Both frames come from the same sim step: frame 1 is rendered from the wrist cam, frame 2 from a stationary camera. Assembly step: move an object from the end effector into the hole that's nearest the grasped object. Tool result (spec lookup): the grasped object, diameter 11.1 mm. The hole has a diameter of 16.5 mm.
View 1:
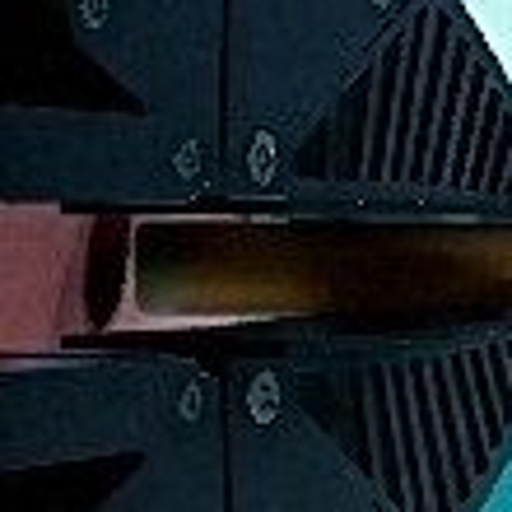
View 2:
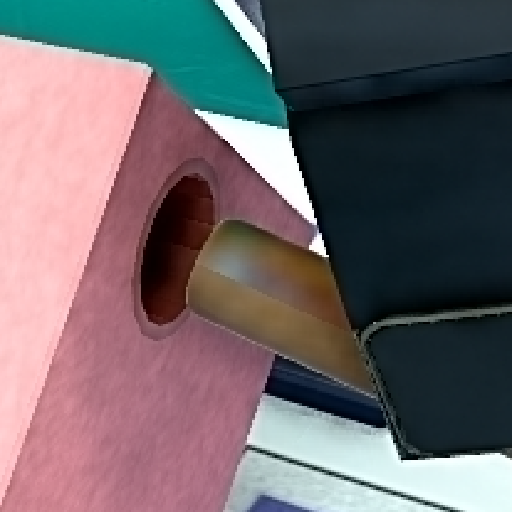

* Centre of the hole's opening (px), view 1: [108, 258]
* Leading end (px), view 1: [134, 268]
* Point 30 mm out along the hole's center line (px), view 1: [352, 293]
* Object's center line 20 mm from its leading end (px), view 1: [301, 268]
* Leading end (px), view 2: [203, 260]
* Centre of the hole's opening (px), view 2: [179, 249]
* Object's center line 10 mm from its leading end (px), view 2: [289, 300]
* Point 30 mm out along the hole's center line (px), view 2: [448, 318]
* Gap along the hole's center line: 3 mm
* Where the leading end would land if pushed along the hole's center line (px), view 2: [175, 253]
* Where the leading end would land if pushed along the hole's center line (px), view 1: [108, 264]
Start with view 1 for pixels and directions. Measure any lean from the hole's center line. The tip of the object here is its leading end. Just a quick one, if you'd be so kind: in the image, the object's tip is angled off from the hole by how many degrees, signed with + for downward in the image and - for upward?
+8.2°
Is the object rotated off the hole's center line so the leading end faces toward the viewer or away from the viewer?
Toward
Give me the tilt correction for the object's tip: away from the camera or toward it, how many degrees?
Away from the camera, 12.8°
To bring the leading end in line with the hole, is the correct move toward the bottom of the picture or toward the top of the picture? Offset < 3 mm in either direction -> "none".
none
